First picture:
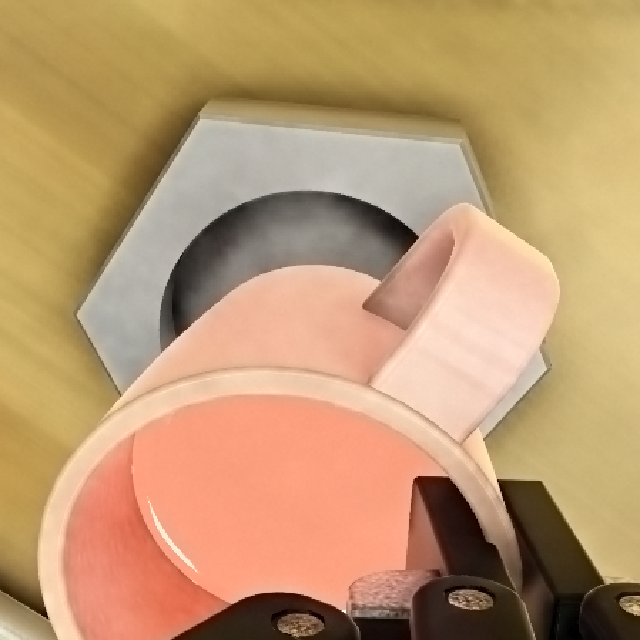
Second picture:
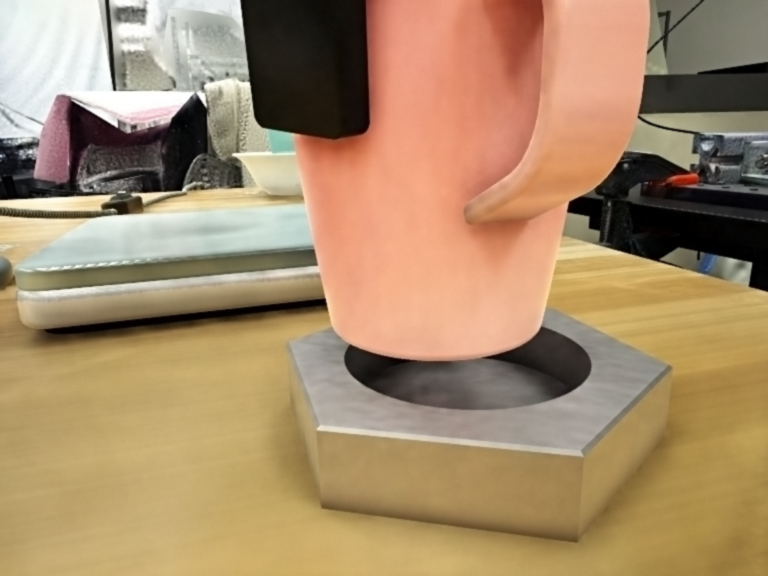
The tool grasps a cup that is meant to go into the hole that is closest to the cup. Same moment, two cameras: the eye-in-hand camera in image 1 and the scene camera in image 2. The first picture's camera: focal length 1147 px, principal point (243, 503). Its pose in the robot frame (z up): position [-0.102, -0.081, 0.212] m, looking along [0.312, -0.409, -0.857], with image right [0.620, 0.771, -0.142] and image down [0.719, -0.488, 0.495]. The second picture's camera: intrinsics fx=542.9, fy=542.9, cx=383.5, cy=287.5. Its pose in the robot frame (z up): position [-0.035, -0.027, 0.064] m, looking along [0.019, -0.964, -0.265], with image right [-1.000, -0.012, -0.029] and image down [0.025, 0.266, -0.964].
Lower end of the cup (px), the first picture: (316, 389)
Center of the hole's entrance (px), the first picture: (307, 341)
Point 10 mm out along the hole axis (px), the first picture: (301, 362)
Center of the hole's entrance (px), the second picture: (463, 352)
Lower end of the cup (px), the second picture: (434, 323)
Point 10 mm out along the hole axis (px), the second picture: (464, 310)
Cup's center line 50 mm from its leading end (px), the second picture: (434, 93)
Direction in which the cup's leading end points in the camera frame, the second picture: [0.03, 0.96, 0.27]
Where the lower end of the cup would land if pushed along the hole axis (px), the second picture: (434, 349)
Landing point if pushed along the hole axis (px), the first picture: (319, 374)

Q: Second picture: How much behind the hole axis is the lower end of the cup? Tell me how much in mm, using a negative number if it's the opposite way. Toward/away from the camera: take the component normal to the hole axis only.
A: 1

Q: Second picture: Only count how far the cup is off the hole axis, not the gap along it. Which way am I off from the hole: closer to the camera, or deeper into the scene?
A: Deeper into the scene.

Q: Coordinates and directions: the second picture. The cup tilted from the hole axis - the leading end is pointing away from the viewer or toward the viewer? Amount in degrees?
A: 0°

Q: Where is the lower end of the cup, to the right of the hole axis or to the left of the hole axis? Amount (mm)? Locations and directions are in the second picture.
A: Left, 7 mm

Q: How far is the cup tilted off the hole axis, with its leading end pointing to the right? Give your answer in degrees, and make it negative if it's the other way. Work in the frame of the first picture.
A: 0
